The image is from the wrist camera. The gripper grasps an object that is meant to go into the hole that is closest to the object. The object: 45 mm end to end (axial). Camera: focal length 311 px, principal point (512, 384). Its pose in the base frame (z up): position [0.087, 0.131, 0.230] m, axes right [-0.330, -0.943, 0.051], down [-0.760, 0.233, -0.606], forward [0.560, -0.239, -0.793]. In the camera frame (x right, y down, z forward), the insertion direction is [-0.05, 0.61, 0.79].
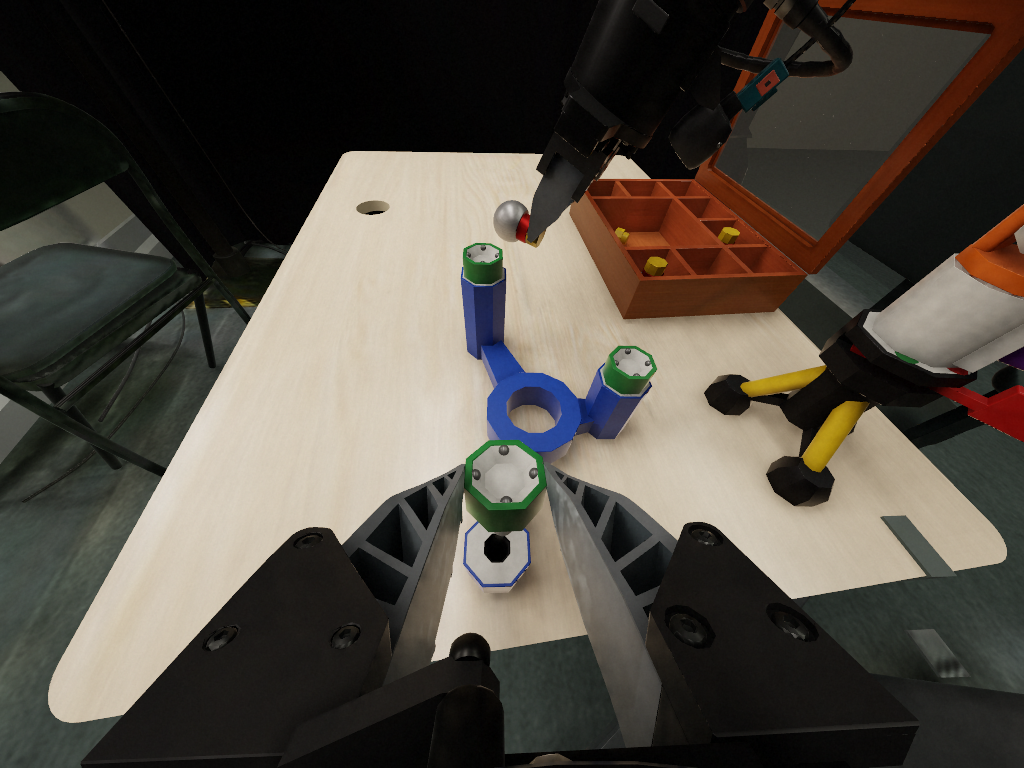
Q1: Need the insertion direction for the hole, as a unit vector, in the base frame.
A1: [0.00, 0.00, -1.00]
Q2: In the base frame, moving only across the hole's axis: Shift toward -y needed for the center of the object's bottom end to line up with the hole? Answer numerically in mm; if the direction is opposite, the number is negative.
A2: -3
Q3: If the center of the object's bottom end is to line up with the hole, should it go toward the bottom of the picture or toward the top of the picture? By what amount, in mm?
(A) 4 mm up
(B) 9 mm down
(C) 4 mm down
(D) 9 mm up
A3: C
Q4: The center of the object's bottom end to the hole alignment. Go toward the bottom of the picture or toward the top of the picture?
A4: down
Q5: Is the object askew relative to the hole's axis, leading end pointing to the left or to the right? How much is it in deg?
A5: 0 degrees
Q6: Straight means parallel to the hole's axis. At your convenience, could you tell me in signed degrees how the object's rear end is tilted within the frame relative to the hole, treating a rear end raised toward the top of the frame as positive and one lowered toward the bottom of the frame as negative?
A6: +12°
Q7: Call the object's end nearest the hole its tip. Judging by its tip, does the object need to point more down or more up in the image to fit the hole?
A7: up
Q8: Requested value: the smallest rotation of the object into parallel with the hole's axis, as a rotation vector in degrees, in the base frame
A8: [-3, -11, 0]
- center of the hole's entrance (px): (497, 547)
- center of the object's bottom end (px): (502, 525)
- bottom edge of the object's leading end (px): (502, 537)
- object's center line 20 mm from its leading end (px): (503, 504)
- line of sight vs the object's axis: 24 degrees
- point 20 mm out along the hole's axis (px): (497, 540)
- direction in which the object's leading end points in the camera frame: [-0.04, 0.75, 0.66]
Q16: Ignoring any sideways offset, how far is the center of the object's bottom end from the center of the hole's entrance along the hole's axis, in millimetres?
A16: Can't tell exactly when looking along the axis: about 16 to 36 mm. A look from the side would help.
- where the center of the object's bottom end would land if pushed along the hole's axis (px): (500, 540)
